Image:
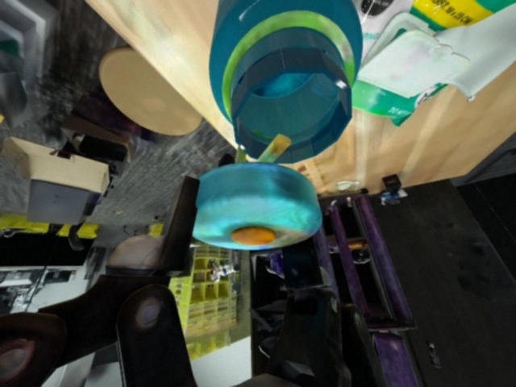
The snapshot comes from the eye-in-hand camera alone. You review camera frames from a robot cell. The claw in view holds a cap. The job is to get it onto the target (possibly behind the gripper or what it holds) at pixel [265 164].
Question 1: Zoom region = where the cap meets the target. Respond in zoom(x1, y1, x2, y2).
zoom(160, 80, 340, 260)
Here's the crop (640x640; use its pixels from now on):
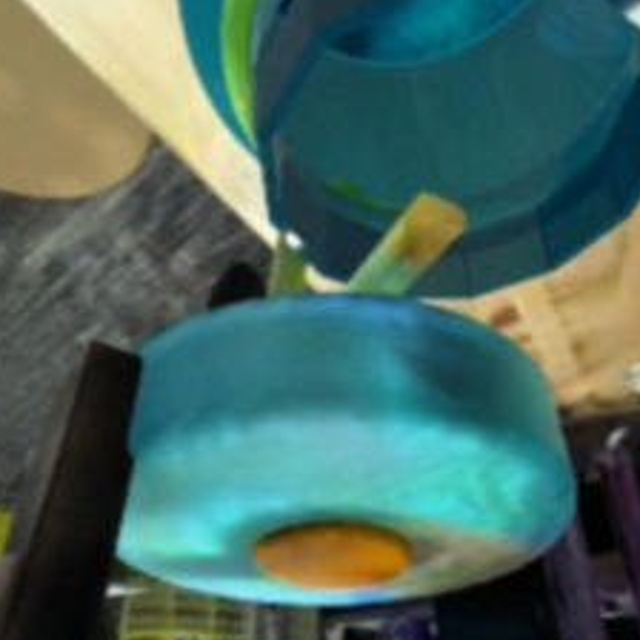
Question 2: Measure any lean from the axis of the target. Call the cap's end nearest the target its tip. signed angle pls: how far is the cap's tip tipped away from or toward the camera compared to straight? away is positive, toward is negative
+8°
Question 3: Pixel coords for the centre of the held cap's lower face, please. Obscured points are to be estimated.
(331, 442)
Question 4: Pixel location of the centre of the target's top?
(374, 300)
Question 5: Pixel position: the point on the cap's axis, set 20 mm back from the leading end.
(334, 564)
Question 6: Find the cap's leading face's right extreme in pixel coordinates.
(547, 431)
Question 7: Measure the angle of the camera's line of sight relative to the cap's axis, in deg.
59°
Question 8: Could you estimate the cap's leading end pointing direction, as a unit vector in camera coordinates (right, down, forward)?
[-0.03, -0.83, 0.56]
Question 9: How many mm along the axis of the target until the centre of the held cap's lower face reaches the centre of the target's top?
28.6 mm
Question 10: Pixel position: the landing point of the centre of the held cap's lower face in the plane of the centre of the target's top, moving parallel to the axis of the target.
(327, 296)
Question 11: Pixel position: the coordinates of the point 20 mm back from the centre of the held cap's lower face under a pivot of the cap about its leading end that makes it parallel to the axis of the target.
(335, 569)
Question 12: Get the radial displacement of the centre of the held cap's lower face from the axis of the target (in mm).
8.9 mm
